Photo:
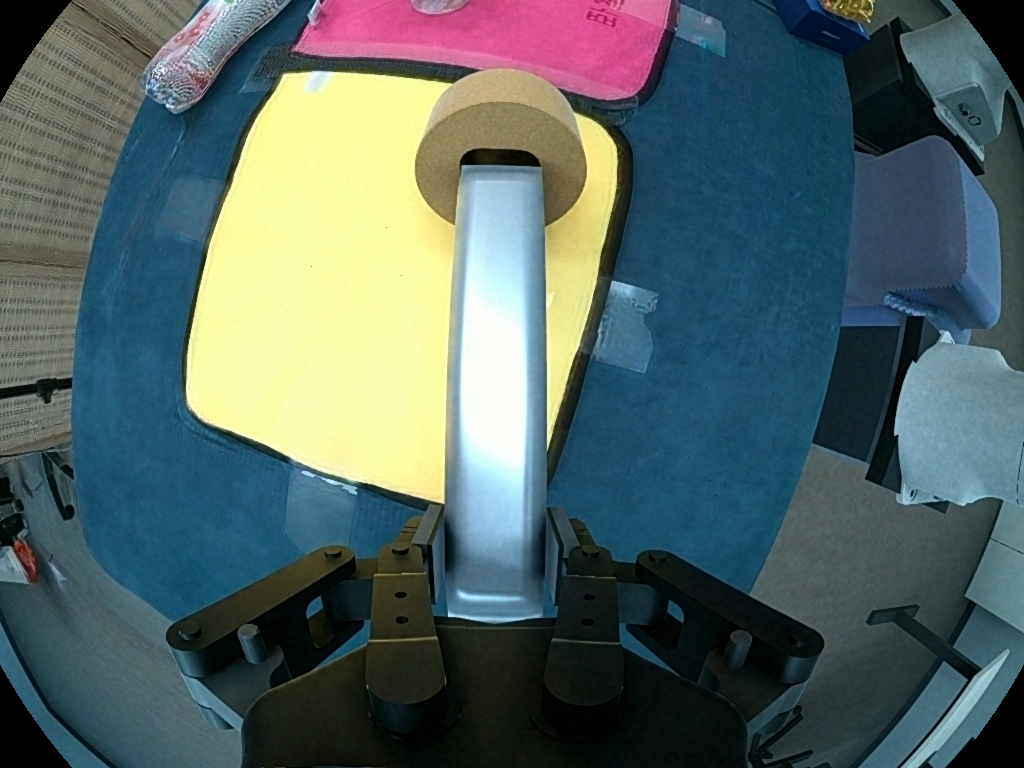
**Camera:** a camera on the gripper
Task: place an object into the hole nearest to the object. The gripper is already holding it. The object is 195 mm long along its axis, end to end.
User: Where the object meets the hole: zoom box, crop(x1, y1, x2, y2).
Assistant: crop(240, 0, 660, 420)
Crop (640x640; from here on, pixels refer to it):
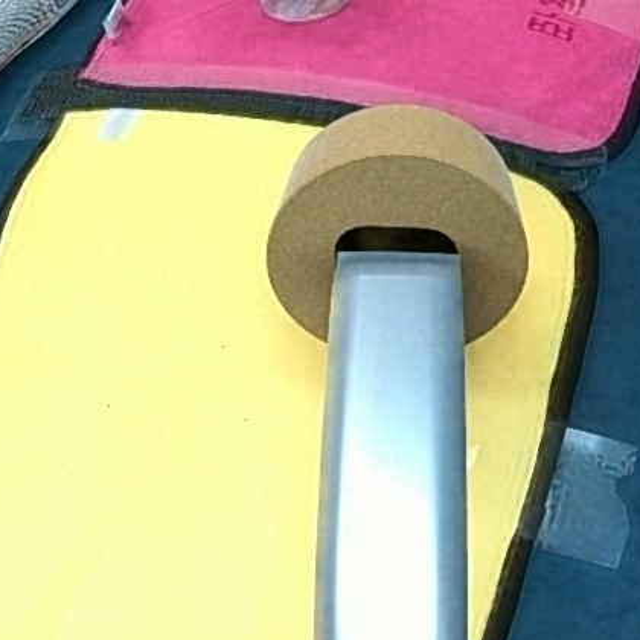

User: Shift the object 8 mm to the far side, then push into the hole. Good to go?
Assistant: Not yet. Swing the object's back end 18 degrees to the near side, pivoting on its leading end. Then make that move, and push it straight in.

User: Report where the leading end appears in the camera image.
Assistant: (399, 251)

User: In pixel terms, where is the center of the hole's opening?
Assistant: (396, 268)

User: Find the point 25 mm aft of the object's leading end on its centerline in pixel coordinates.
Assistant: (397, 319)

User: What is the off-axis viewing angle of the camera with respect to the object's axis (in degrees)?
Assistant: 51

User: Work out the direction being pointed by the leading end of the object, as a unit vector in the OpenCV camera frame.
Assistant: [0.01, -0.99, 0.14]

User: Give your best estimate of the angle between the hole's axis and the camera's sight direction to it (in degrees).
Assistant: 35

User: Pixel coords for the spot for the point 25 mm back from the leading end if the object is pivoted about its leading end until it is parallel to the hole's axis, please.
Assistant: (397, 301)

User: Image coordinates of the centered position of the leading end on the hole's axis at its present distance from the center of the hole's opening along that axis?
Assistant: (396, 271)

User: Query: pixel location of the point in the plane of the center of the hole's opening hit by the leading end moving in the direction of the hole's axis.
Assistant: (399, 248)
